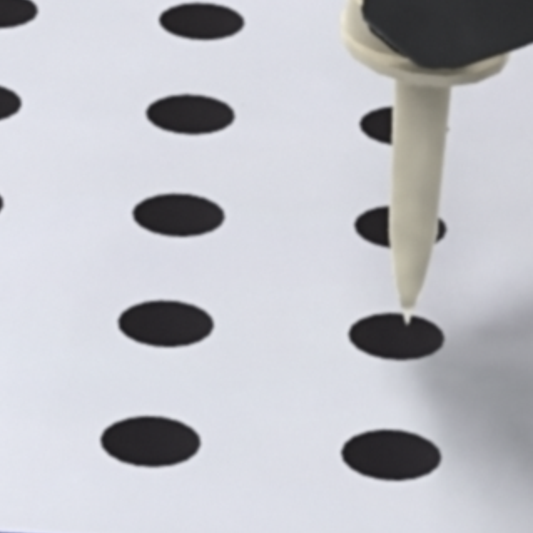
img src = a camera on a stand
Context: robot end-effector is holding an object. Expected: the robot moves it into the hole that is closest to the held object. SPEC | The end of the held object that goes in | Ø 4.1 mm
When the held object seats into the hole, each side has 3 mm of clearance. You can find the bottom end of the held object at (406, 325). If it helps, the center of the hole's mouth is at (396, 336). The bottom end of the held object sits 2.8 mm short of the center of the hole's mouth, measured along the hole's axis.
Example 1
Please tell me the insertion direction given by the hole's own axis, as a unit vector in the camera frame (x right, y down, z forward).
[-0.04, 0.87, 0.49]

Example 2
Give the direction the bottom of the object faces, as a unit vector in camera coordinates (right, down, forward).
[-0.05, 0.90, 0.44]

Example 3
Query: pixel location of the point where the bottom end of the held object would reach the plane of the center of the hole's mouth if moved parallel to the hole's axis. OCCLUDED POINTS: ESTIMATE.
(405, 348)

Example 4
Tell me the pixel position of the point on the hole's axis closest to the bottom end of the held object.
(397, 313)

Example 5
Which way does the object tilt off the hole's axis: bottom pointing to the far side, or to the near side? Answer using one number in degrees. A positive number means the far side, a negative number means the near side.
-3

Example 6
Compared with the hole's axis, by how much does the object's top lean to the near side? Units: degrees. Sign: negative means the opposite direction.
-3

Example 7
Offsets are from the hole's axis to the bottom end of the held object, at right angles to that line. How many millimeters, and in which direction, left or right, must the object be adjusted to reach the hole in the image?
1.0 mm, left

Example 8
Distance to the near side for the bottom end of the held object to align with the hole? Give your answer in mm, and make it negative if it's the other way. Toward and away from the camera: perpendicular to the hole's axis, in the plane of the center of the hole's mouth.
-2.5

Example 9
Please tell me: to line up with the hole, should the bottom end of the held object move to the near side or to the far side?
Far side

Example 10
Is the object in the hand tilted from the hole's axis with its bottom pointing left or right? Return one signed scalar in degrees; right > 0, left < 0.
0

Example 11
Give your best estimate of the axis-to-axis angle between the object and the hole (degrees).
3 degrees
